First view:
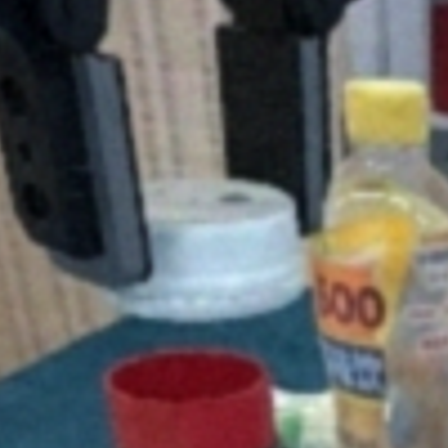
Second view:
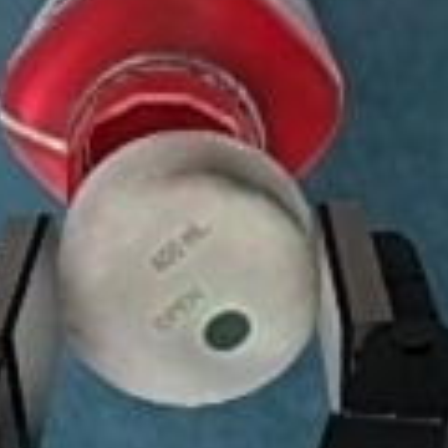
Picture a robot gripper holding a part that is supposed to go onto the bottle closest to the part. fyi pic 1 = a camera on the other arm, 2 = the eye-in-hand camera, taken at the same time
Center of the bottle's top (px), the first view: (187, 375)
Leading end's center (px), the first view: (204, 289)
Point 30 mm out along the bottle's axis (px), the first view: (166, 228)
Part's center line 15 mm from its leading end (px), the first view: (193, 213)
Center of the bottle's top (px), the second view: (162, 186)
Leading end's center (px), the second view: (189, 246)
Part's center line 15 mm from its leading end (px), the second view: (187, 289)
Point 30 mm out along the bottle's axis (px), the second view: (157, 260)
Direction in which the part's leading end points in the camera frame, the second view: [0.03, -0.23, 0.97]
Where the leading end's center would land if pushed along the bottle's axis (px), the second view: (190, 203)
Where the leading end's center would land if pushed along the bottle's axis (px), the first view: (215, 373)

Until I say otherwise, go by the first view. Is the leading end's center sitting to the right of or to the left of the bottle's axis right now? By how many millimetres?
Right, 6 mm

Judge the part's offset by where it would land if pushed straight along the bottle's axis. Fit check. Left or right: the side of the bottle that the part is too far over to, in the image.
Right

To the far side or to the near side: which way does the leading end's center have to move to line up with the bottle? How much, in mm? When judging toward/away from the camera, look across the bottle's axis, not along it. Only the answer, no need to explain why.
0 mm

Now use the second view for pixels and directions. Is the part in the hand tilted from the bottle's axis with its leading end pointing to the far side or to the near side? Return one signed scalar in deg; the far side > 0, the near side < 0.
0

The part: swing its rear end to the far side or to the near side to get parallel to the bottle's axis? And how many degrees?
0°
